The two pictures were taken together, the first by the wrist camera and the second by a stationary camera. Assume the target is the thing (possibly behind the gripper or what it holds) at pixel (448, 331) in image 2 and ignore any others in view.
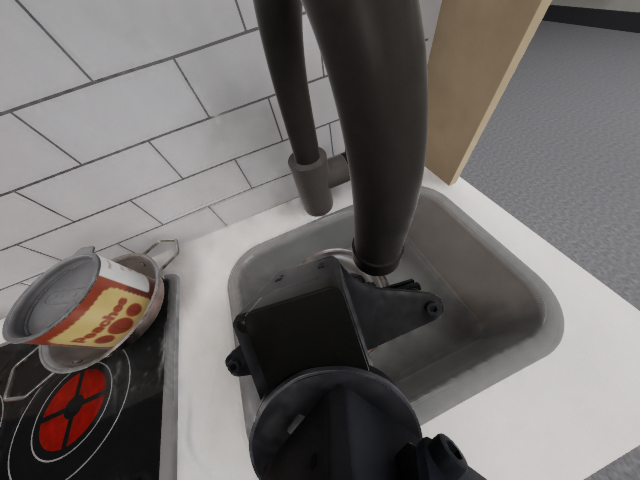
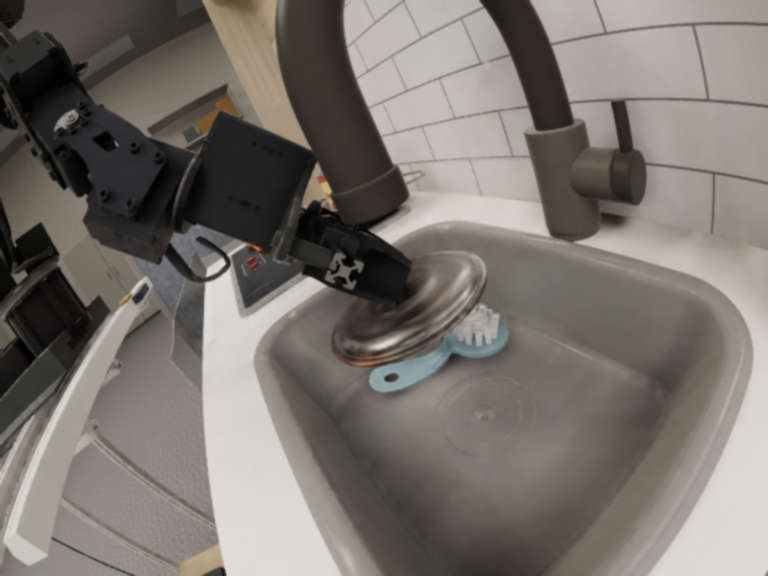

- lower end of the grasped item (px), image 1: [334, 299]
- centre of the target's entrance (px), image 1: [367, 284]
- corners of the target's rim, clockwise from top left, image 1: [233, 261], [417, 181], [570, 318], [270, 479]
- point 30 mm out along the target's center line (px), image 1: [368, 269]
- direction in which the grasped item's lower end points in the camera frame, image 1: [0.25, 0.44, 0.87]
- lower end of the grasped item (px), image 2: [405, 302]
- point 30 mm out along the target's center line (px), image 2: [427, 279]
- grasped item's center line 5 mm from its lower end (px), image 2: [401, 295]
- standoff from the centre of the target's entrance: 6.2 mm
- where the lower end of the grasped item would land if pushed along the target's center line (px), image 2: [409, 311]
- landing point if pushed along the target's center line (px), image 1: [335, 301]
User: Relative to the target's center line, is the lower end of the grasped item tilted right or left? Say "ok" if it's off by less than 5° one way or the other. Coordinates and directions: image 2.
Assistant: right
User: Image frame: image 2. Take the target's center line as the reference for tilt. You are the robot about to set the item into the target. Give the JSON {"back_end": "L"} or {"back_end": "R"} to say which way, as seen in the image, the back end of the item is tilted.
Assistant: {"back_end": "L"}
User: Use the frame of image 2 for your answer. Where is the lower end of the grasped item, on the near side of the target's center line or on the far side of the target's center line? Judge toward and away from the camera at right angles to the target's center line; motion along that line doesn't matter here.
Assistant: far side
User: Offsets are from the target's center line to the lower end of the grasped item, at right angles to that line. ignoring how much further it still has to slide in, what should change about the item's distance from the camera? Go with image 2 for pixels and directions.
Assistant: make it closer
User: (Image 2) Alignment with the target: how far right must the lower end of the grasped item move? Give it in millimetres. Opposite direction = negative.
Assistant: 13.7
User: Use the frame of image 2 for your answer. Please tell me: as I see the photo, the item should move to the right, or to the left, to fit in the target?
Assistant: To the right
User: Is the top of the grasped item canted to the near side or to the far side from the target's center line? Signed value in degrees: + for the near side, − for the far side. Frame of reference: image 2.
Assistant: -5
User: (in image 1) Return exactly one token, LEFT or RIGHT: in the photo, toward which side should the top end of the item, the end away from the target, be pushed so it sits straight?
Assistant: RIGHT
